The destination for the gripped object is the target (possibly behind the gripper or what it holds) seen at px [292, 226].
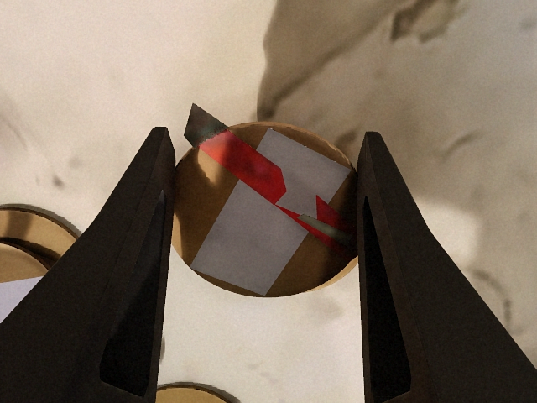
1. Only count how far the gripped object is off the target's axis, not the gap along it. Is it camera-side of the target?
Yes.
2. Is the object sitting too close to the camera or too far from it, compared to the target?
Too close
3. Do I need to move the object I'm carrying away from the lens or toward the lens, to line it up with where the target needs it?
I need to move it away from the lens.
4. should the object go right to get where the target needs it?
yes
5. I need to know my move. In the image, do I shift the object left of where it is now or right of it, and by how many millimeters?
Right of it, 9 mm
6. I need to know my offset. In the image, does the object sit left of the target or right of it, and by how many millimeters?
Left of it, 9 mm
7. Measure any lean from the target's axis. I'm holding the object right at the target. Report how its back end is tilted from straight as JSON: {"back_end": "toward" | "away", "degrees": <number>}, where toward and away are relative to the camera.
{"back_end": "away", "degrees": 7.9}
